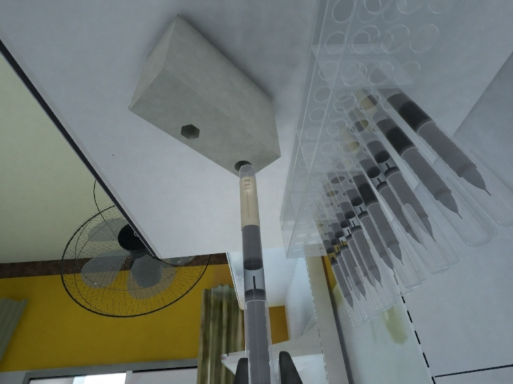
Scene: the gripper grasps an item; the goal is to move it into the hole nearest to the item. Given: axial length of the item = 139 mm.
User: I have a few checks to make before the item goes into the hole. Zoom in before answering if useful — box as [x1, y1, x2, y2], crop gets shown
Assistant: [190, 120, 300, 230]
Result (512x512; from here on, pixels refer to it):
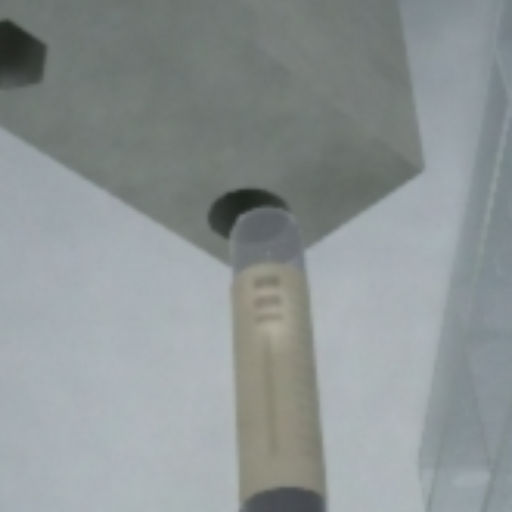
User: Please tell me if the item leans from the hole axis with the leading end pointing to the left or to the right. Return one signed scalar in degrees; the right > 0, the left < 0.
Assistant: -1
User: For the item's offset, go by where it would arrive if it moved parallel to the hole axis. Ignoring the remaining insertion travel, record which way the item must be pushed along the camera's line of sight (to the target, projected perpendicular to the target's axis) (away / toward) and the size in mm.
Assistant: Away, 8.2 mm
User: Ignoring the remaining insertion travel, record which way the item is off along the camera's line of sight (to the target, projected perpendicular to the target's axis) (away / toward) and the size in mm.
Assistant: Toward, 8.2 mm
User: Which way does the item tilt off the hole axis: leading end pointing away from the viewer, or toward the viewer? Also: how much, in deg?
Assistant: 0°
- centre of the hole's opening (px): x=249, y=217
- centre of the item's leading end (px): x=265, y=224
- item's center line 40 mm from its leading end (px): x=282, y=482
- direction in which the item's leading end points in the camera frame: [-0.07, -0.79, 0.60]
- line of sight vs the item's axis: 48°
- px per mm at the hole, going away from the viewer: 4.8
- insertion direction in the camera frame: [-0.06, -0.79, 0.61]
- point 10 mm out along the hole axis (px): x=251, y=270
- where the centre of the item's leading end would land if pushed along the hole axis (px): x=263, y=176
